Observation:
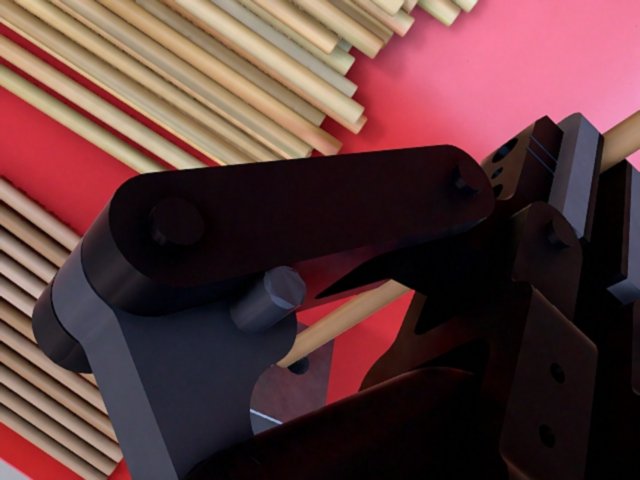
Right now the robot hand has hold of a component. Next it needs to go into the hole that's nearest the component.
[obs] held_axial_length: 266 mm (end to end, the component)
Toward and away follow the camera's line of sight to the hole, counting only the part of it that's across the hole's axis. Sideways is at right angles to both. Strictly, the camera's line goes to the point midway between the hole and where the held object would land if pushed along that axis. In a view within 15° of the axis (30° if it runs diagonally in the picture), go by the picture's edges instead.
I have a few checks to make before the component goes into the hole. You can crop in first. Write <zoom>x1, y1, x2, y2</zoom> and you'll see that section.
<zoom>210, 280, 340, 410</zoom>
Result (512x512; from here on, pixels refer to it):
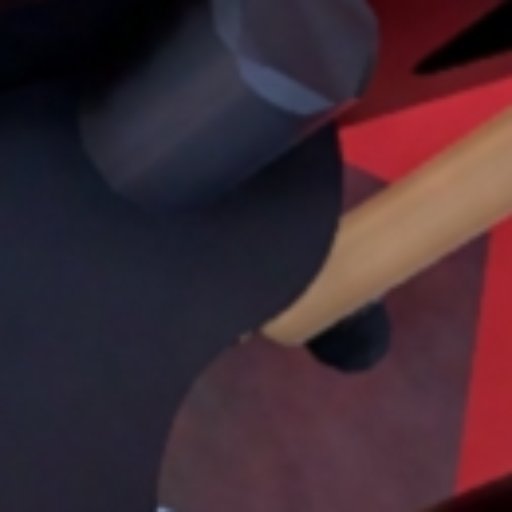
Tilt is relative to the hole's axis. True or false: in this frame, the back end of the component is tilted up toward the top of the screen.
False
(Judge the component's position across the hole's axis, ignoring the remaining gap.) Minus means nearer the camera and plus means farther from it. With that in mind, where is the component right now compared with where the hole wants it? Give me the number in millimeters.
-6.6 mm
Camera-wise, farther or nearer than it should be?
Nearer
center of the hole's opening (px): (340, 317)
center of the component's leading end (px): (279, 308)
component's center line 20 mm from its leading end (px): (417, 220)
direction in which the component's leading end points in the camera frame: [-0.57, 0.46, 0.68]
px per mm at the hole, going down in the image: 12.0
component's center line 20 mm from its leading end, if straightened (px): (408, 201)
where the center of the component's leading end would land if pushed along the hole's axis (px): (264, 320)
